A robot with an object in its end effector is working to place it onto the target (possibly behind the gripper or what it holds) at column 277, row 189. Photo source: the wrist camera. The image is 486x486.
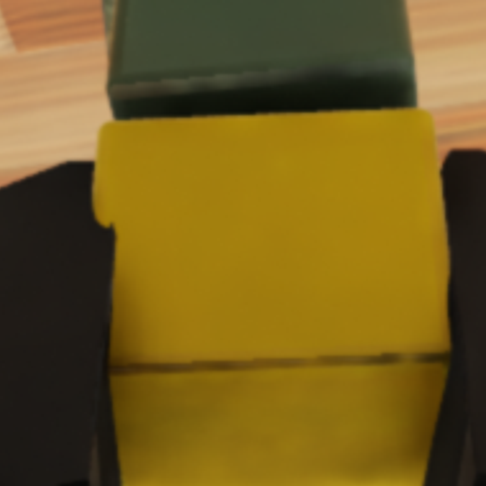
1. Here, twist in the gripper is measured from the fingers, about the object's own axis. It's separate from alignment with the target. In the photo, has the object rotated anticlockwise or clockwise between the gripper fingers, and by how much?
It has rotated 5° anticlockwise between the fingers.
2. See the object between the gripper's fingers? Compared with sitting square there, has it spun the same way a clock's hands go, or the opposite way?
It has spun the opposite way to a clock's hands, by 5°.
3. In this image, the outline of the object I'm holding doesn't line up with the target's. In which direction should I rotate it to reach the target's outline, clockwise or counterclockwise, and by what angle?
Counterclockwise, 4°.
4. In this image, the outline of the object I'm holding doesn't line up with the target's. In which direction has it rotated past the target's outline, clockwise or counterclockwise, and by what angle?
Clockwise, 4°.
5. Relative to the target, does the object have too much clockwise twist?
Yes.
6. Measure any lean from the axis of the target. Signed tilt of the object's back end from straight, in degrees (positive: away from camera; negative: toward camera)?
+6°
